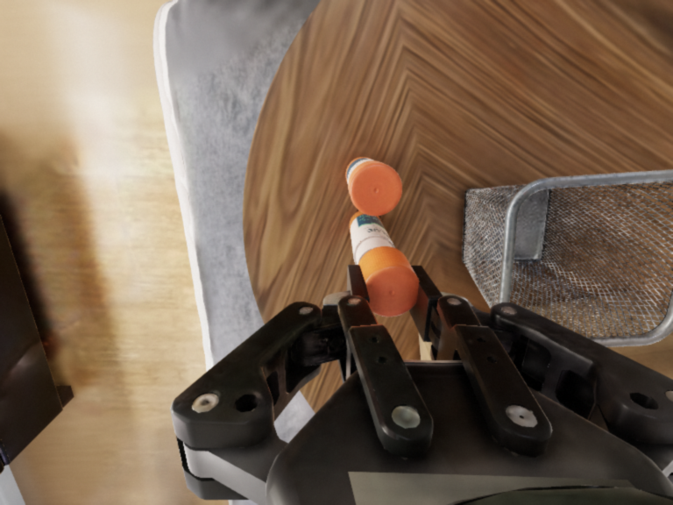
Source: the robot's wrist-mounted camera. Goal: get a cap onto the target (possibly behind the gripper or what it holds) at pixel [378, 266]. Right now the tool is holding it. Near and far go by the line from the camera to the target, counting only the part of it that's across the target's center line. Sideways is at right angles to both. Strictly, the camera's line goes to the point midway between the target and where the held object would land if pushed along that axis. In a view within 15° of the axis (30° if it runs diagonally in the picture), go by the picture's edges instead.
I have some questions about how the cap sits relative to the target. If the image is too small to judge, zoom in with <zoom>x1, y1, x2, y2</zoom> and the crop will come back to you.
<zoom>310, 210, 420, 320</zoom>
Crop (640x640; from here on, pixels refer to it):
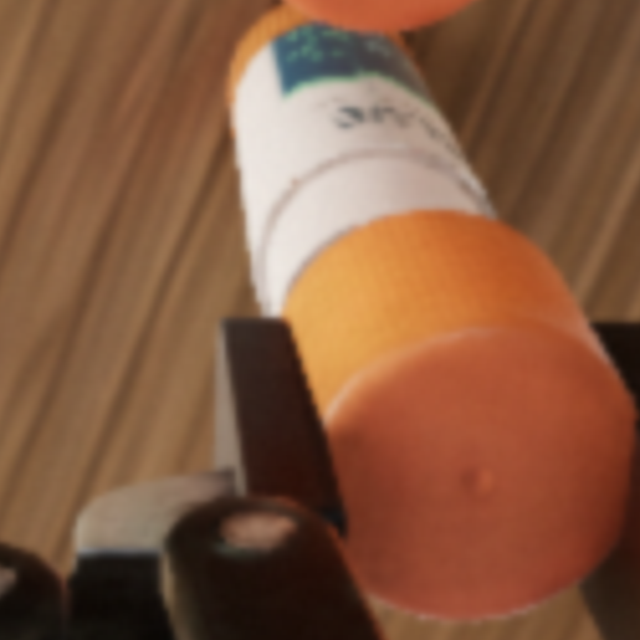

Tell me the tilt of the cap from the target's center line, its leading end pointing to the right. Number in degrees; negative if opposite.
-1

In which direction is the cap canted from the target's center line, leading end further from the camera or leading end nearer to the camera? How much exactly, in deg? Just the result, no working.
Nearer, 4 degrees

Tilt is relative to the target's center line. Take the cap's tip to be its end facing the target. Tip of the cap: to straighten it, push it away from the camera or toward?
Away

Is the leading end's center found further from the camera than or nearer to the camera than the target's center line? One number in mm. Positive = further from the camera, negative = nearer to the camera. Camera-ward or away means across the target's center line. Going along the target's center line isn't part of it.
-2

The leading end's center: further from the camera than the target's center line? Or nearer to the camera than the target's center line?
Nearer

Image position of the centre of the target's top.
[399, 330]

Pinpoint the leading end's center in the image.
[424, 350]

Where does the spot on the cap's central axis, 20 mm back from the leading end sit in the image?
[466, 455]

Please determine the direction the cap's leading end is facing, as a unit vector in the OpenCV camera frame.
[-0.03, -0.37, 0.93]

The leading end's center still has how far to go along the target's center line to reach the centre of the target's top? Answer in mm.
13 mm

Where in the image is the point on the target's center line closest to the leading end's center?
[415, 379]

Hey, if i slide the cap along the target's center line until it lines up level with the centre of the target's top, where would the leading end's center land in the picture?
[407, 302]
